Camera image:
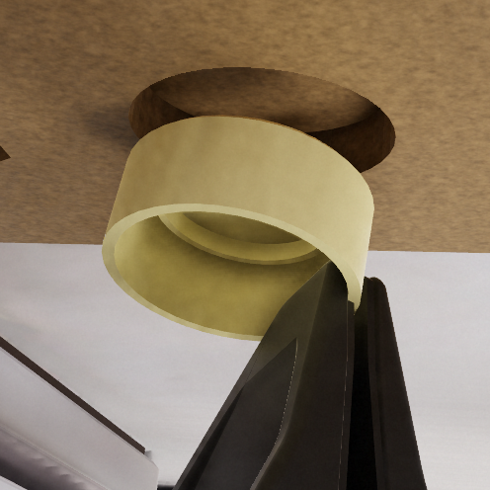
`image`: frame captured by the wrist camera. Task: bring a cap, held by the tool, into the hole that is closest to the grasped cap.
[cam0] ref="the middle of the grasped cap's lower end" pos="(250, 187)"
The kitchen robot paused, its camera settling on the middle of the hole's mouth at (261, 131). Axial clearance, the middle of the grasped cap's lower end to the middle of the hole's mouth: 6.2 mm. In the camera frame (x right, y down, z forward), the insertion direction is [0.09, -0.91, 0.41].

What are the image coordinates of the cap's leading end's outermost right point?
(374, 210)
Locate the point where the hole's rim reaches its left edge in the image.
(128, 118)
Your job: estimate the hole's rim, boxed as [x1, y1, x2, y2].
[129, 67, 394, 184]
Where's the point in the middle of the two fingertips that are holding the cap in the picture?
(332, 295)
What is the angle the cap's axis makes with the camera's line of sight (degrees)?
57
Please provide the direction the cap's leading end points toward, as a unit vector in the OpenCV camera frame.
[0.18, -0.80, 0.57]
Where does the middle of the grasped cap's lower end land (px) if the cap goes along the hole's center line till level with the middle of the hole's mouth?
(254, 142)
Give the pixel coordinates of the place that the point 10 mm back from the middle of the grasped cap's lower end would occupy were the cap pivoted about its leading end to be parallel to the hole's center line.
(242, 264)
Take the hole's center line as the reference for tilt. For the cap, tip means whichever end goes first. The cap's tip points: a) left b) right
b
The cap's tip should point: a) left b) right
a
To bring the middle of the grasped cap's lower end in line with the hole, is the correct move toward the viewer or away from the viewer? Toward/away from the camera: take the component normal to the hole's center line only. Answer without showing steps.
toward
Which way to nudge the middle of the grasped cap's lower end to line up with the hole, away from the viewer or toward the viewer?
toward
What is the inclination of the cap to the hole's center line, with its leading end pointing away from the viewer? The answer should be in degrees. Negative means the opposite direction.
11
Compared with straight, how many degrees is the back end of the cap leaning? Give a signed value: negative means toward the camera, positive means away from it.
-11°
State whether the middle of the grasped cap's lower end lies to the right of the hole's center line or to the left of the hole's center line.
left
